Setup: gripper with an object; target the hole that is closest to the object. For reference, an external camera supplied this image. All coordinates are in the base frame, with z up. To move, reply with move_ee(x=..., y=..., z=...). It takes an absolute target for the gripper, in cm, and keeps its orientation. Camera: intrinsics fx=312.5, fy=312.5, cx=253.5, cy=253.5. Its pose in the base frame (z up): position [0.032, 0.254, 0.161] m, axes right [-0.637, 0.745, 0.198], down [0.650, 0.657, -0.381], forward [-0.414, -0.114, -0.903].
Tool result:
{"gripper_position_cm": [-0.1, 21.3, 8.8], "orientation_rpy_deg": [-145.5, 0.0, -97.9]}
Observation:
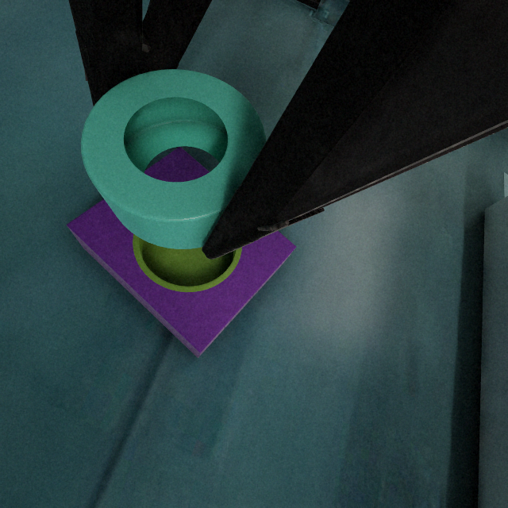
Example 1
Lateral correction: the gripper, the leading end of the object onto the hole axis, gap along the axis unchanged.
move_ee(x=-0.7, y=21.0, z=8.8)

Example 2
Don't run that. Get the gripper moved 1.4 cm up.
move_ee(x=-0.1, y=21.3, z=10.2)
